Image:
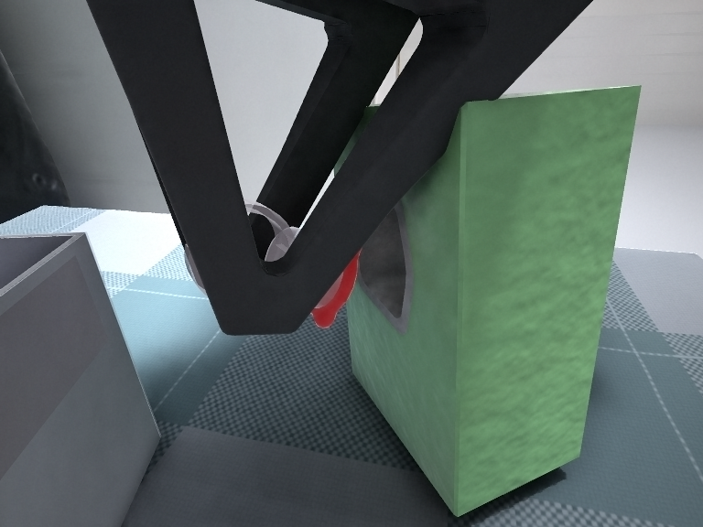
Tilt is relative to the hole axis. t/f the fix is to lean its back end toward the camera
false
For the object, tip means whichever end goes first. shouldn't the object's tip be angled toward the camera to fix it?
yes
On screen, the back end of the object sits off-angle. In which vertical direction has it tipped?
Up
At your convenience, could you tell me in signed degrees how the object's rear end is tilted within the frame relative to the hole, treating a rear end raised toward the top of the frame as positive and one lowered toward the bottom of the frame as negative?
+21°
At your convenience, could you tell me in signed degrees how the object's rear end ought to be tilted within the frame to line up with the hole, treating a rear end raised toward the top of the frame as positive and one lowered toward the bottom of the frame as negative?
-21°
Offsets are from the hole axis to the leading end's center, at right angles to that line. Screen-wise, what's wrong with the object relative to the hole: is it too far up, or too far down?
It's too far down on the screen.
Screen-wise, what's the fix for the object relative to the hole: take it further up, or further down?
Take it further up on the screen.
